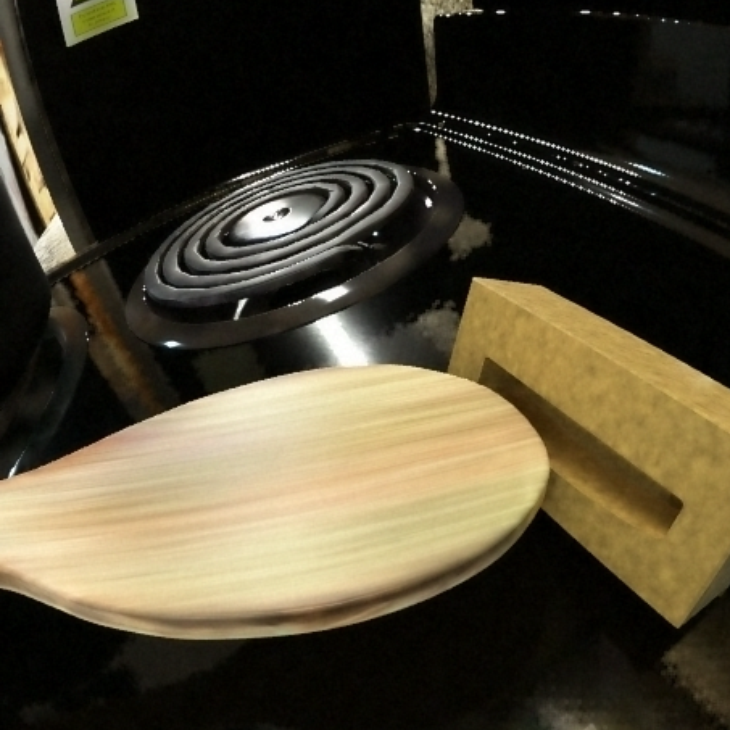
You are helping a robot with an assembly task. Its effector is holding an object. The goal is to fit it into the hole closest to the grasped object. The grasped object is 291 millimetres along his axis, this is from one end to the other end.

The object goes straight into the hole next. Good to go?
No. Swing the object's tail end 2.9° up in the image and 19.3° towards the camera, pivoting on its leading end. Move the object 3.5 mm down in the image and 4.2 mm towards the camera. Then guide it straight in.
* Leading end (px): (528, 429)
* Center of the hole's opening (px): (560, 443)
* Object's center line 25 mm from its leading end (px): (394, 457)
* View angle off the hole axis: 43.0°
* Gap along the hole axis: 3.4 mm
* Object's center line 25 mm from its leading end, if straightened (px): (409, 445)
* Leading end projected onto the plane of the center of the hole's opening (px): (541, 427)
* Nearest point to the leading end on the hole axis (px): (547, 446)
